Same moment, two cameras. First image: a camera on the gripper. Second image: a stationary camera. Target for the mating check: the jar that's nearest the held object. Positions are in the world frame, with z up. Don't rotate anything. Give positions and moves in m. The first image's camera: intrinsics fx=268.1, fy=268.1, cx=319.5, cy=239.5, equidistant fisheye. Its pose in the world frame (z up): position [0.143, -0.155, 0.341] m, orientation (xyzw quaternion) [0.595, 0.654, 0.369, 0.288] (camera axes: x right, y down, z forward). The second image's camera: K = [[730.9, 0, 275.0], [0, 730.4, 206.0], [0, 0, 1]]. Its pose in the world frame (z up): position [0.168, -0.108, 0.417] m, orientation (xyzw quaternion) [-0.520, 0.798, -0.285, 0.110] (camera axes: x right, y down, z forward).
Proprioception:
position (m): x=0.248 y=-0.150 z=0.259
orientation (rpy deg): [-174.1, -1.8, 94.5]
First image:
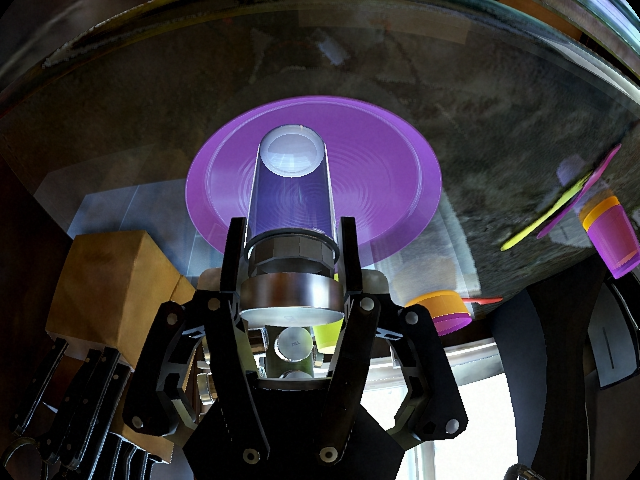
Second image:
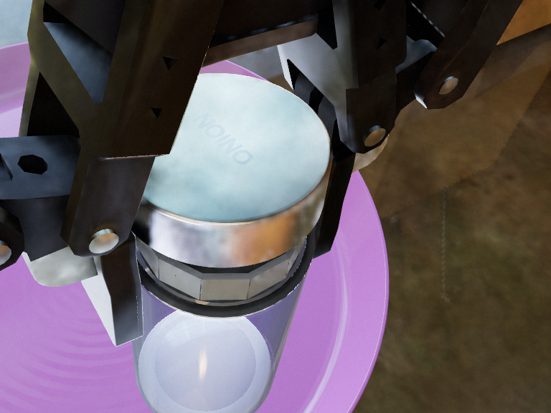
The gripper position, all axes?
x=0.248 y=-0.150 z=0.259

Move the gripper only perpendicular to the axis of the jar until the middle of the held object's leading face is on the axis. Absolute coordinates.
x=0.246 y=-0.150 z=0.259

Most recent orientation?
[-174.1, -1.8, 94.5]
